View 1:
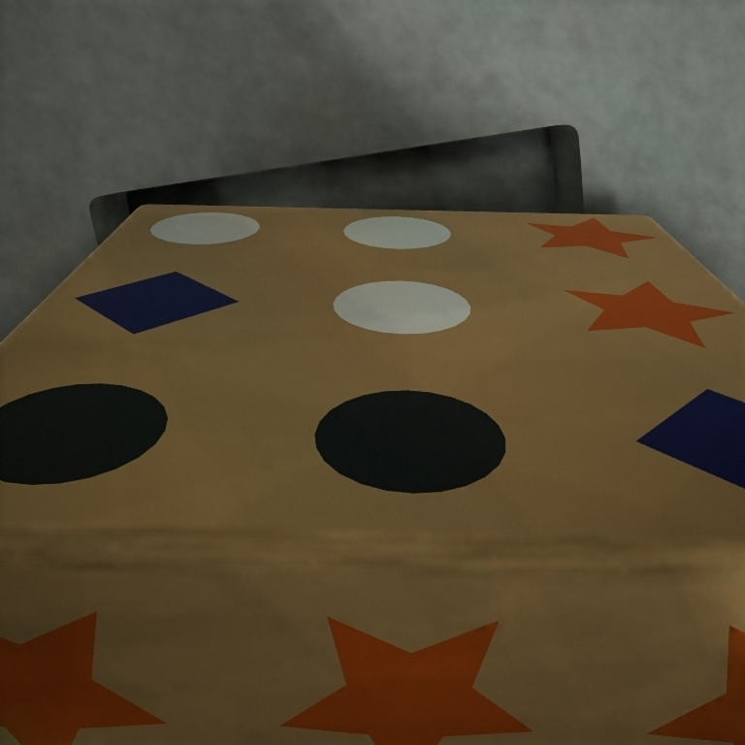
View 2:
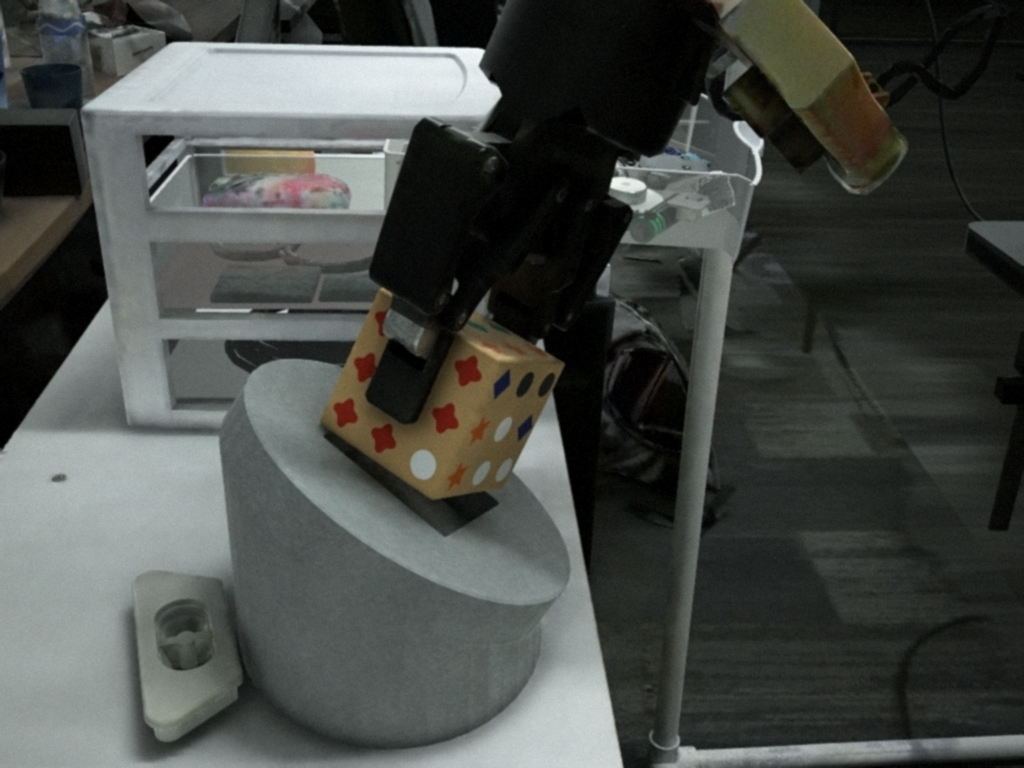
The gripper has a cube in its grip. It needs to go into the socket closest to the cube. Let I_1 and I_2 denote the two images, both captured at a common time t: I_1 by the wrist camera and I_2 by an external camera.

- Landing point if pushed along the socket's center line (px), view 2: (406, 467)
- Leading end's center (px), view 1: (387, 427)
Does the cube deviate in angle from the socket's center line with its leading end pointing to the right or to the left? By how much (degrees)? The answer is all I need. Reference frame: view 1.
1° right
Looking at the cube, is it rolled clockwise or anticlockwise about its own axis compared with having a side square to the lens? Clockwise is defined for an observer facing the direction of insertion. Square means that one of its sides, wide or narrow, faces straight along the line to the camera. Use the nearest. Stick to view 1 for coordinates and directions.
Clockwise
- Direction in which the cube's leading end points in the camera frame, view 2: [-0.43, 0.88, 0.21]
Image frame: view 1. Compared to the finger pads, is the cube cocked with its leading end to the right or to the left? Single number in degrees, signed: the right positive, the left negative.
0
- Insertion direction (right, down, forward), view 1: [-0.01, -0.31, 0.95]
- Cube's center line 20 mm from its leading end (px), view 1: (389, 526)
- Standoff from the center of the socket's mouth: 5.1 mm
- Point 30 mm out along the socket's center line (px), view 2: (456, 411)
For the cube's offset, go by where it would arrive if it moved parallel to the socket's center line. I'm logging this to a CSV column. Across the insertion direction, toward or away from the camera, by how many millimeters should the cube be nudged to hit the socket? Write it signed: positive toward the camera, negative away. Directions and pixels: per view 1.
3.0
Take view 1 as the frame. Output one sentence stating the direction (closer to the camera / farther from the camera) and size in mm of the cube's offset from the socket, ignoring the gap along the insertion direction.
The cube is 3.0 mm farther from the camera.
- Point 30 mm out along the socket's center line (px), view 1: (365, 497)
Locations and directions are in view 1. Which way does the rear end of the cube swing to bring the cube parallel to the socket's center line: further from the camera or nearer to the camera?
Nearer
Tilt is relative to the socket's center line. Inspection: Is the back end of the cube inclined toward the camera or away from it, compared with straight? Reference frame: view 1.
The back end is inclined 9° away from the camera.
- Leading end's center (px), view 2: (413, 457)
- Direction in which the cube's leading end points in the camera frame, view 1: [0.01, -0.46, 0.89]
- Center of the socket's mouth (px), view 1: (365, 392)
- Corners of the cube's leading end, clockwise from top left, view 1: (136, 200), (653, 212), (579, 600), (184, 591)
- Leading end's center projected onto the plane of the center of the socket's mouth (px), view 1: (386, 412)
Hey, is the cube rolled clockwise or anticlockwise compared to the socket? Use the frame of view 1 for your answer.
Clockwise
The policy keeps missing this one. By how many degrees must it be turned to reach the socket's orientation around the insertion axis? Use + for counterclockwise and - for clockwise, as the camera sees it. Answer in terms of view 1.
10°
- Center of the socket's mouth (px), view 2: (415, 471)
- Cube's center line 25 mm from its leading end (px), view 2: (440, 401)
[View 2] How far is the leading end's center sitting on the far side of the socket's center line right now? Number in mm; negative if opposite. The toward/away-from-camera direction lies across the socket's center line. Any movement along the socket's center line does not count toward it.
-1.5
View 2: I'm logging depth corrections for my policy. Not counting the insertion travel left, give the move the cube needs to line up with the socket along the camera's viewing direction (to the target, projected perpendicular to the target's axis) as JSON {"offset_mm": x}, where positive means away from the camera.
{"offset_mm": 1.5}
